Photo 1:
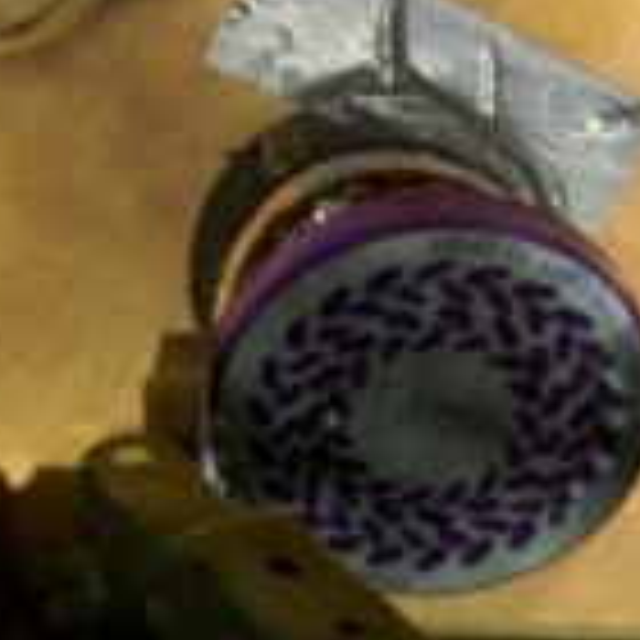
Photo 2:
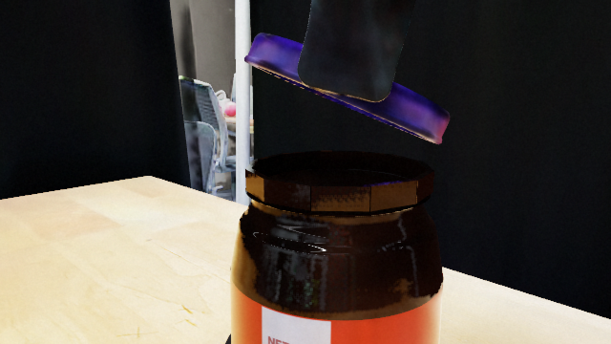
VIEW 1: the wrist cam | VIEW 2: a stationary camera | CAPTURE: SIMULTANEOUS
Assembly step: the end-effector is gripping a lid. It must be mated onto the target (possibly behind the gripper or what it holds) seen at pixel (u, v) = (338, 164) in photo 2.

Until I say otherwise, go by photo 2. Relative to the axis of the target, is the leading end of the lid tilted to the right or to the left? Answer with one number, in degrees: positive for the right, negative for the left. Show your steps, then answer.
Leading end at [341, 103]
10 mm back along its center line: [353, 73]
If it were straight, that would be at [341, 71]
The difference has a component of 12.2 px to the right
At about 3.18 px/mm, that's 12.2 / 3.18 = 3.8 mm
Its rear end leans asin(3.8 / 10) = 22° that way, so its leading end points to the left
Answer: -22
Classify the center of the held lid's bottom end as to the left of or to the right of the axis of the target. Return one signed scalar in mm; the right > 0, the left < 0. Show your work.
Leading end at [341, 103], target at [338, 164]
Gap along the axis ≈ 20.0 mm
Pushed straight on, it lands at [340, 164]
Its miss has a component of 1.5 px to the right
Scale that way ≈ 3.05 px/mm
Offset = 1.5 / 3.05 = 0.5 mm
Answer: +0.5
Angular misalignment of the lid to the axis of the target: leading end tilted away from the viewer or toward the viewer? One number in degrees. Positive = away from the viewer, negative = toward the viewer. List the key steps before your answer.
If it were straight, the lid would be seen about 87° from end-on
It's seen about 91° from end-on
Its rear end leans 91 - 87 = 4° away from the viewer, so its leading end points toward the viewer
Answer: -4
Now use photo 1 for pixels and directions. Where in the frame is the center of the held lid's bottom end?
[423, 389]
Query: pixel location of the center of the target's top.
[410, 362]
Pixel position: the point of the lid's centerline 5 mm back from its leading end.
[429, 409]
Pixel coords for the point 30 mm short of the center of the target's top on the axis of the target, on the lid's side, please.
[428, 400]
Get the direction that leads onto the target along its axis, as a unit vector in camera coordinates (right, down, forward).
[0.09, -0.03, 1.00]
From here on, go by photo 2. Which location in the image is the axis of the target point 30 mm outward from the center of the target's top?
[340, 71]
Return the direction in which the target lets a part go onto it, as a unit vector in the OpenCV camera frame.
[0.00, 0.98, 0.21]
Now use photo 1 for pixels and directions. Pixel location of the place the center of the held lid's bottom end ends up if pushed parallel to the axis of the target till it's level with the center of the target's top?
[412, 365]
